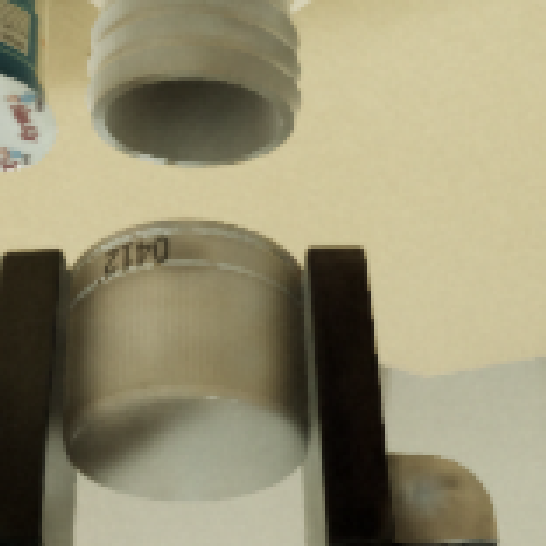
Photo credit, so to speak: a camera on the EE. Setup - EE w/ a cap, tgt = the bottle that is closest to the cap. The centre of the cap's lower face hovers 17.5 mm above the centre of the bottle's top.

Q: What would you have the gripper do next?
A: Tilt the cap's rear end 19.1° farther from the camera, pivoting on its leading end. Move the cap 15.6 mm closer to the camera. Then push it straight on.

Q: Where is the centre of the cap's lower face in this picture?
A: [187, 297]

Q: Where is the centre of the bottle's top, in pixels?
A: [193, 123]

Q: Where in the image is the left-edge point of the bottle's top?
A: [90, 121]

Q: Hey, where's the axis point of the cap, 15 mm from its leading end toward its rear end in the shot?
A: [186, 396]

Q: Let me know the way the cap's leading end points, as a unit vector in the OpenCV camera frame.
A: [0.00, -0.82, 0.57]

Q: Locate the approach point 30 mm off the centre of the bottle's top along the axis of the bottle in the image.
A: [187, 363]

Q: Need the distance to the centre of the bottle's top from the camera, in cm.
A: 11.1 cm

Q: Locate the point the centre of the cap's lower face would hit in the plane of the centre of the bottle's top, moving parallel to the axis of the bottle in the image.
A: [190, 176]
